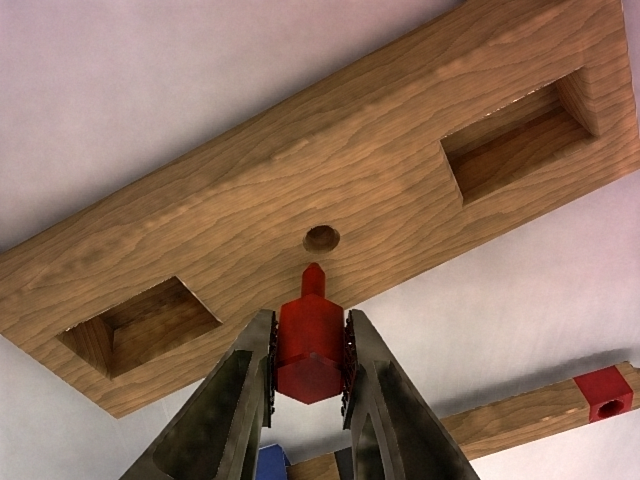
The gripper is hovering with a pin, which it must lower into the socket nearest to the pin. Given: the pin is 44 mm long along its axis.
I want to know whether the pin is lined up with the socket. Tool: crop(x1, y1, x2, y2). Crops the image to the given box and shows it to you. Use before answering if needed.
crop(260, 200, 400, 340)
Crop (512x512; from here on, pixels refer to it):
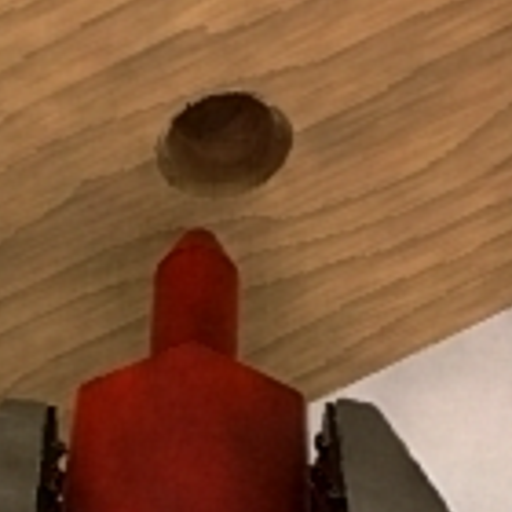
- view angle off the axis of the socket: 40°
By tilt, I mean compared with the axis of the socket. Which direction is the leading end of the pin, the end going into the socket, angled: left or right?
right
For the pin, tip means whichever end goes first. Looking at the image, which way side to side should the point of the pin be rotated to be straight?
Left
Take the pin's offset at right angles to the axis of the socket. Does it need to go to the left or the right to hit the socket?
right
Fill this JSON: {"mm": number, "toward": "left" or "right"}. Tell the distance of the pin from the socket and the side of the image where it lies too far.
{"mm": 4.1, "toward": "left"}
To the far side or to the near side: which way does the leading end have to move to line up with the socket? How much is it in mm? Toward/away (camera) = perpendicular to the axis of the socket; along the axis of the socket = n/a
near side, 7.9 mm
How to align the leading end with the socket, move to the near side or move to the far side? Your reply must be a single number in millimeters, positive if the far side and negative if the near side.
-7.9
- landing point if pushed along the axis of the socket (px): (195, 230)
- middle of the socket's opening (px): (223, 145)
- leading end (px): (198, 241)
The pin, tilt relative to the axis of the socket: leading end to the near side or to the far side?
far side
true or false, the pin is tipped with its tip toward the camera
false
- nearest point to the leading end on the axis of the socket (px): (227, 156)
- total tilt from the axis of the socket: 12°
